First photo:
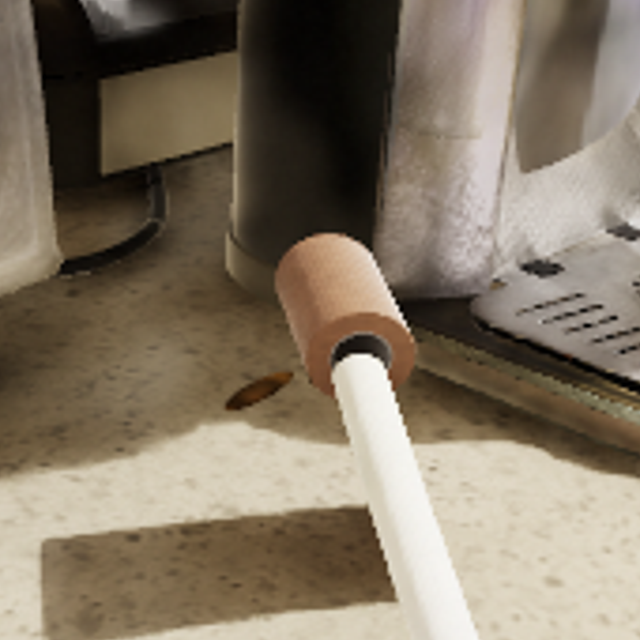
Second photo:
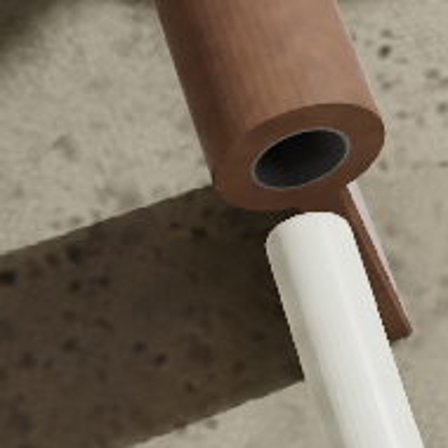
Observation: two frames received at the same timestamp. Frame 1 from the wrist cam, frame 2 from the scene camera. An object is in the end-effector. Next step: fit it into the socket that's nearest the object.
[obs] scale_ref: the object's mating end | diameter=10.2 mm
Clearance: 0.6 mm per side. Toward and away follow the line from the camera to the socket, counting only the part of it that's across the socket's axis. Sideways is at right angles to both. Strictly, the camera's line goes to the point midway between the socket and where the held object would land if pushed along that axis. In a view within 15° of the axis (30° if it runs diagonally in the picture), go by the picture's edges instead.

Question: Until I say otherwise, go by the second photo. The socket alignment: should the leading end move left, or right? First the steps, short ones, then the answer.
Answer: Leading end at [303, 225], socket at [300, 159]
Gap along the axis ≈ 10.0 mm
Pushed straight in, it lands at [278, 154]
Its miss has a component of 19.1 px left
Scale that way ≈ 8.45 px/mm
Offset = 19.1 / 8.45 = 2.3 mm
Answer: Right

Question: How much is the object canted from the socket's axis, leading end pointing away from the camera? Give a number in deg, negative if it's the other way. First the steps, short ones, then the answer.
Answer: If it were straight, the object would be seen about 62° from end-on
It's seen about 68° from end-on
Its tail end leans 68 - 62 = 6° away from the camera, so its leading end points towards the camera
Answer: -6

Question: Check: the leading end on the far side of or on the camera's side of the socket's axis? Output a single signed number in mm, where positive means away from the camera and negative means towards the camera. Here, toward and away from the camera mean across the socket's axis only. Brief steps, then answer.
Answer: The second photo: leading end at [303, 225], socket at [300, 159]
The first photo: leading end at [357, 371], socket at [361, 358]
Let g be the gap along the axis, d the offset away from the second photo's camera, and s the offset to the right in the second photo
s ≈ -2.3 mm
In the second photo it looks 7.1 mm out along the axis: 0.86 g + 0.52 d = 7.1
In the first photo it looks 2.2 mm out along the axis: 0.5 g + 0.84 d + 0.2 s = 2.2
Solving: g = 9.9 mm, d = -2.7 mm
Answer: -2.7

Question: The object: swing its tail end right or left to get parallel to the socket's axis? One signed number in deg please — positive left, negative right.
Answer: -3
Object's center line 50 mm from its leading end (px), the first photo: [401, 534]
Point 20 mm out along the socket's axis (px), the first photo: [381, 405]
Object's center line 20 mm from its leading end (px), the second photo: [352, 387]
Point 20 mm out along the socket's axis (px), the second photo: [352, 303]
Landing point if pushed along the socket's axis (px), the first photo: [348, 348]

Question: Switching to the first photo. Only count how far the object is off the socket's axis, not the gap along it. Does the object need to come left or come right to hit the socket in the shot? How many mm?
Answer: Right, 1.6 mm

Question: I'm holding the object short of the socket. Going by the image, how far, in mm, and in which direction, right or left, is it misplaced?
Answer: 1.6 mm, left
